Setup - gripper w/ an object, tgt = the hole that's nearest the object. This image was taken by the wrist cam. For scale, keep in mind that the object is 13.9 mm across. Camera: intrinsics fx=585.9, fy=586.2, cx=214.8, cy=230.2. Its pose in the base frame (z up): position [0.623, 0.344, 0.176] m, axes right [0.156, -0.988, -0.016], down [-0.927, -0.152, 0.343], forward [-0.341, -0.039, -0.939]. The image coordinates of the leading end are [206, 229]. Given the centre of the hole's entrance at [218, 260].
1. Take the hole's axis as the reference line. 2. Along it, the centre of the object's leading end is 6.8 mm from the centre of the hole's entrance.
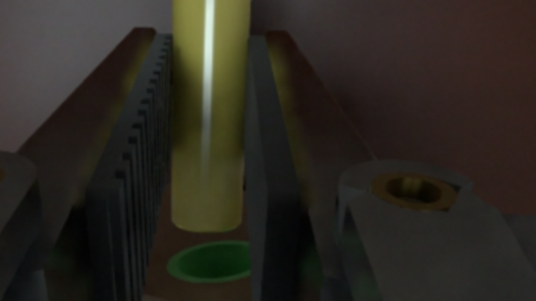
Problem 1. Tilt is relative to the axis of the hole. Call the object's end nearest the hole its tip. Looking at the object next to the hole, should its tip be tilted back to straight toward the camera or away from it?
Its tip should be tilted back away from the camera.
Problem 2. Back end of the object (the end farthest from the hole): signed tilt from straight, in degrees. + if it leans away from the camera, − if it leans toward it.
2°
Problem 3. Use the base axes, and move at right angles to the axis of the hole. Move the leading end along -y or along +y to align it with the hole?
-y
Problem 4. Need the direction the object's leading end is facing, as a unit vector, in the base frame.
[-0.99, -0.13, 0.04]
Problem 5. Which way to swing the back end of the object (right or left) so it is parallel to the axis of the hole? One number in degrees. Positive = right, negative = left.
-8
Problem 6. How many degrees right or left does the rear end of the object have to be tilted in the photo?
8° left.
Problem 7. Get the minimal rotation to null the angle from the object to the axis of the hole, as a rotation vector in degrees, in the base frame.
[1, -2, 8]
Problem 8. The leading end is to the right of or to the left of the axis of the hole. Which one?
left
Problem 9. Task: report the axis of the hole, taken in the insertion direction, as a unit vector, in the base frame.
[-0.97, -0.26, 0.00]
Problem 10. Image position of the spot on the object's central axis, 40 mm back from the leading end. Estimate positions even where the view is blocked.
[211, 18]
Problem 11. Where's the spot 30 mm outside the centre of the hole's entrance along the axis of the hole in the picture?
[201, 113]
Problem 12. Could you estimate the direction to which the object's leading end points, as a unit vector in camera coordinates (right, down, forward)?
[-0.03, 0.95, 0.31]
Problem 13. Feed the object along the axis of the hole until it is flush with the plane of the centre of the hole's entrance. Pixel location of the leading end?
[210, 260]
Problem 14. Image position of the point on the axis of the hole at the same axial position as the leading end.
[215, 229]
